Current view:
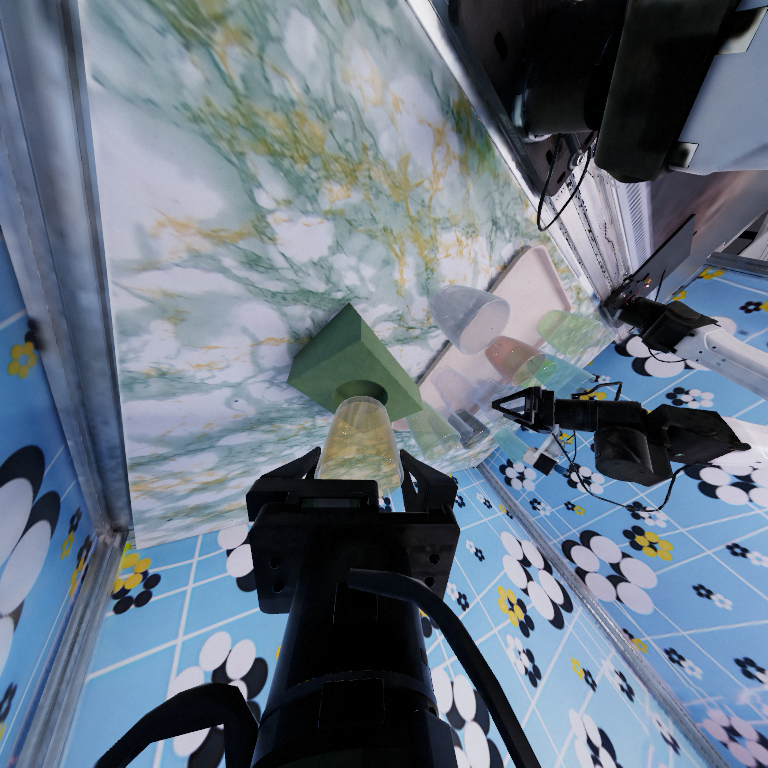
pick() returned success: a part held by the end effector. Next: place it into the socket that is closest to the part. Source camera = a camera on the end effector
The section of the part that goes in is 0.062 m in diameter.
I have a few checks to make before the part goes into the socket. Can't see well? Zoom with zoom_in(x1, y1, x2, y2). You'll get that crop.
zoom_in(230, 290, 430, 490)
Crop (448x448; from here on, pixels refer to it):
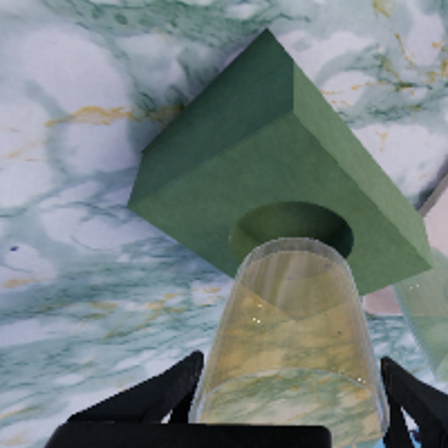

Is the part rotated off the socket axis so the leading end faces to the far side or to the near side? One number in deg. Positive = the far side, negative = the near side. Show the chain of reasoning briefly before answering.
If it were straight, the part would be seen about 55° from end-on
It's seen about 45° from end-on
Its back end leans 55 - 45 = 10° to the near side, so its leading end points to the far side
Answer: 10

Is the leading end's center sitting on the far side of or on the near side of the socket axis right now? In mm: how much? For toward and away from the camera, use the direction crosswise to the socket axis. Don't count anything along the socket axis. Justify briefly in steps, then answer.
Leading end at (294, 277), socket at (292, 243)
Gap along the axis ≈ 24.2 mm
Pushed straight in, it lands at (295, 239)
Its miss has a component of 4.1 px to the near side
Scale that way ≈ 1.19 px/mm
Offset = 4.1 / 1.19 = 3.4 mm
Answer: 3.4 mm to the near side
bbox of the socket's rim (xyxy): [229, 201, 353, 279]
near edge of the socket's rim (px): (292, 201)
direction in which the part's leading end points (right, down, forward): [-0.07, -0.60, 0.80]
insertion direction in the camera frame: [-0.06, -0.74, 0.67]
